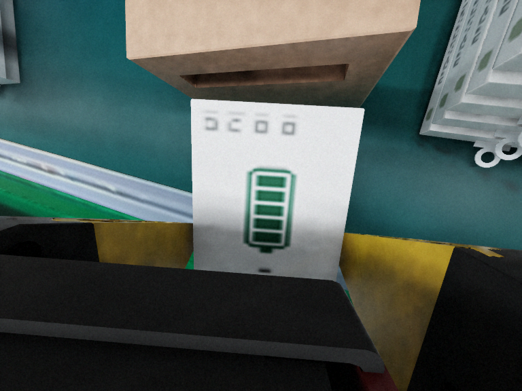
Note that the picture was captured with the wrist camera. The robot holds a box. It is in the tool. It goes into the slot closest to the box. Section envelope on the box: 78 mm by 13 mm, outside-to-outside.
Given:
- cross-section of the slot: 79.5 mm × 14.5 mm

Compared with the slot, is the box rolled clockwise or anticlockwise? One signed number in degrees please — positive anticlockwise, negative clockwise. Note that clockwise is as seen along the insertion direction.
-13
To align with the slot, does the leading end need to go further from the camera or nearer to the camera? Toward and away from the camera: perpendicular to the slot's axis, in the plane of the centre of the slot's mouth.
further
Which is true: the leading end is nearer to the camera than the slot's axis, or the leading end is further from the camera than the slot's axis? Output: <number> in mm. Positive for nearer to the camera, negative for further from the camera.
+3.5
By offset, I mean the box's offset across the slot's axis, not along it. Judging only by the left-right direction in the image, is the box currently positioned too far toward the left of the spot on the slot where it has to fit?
No
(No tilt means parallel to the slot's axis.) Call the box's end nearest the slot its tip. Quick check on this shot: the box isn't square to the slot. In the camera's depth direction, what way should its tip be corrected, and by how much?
Away from the camera, 5°
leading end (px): (276, 106)
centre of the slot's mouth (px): (258, 77)
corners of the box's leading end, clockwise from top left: (190, 98), (365, 107), (352, 113), (200, 105)
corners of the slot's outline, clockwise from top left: (178, 75), (349, 63), (344, 80), (195, 87)
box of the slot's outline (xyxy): [178, 63, 349, 87]
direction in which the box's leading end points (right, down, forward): [0.06, -0.97, -0.22]
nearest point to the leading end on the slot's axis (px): (256, 107)
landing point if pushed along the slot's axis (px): (278, 75)
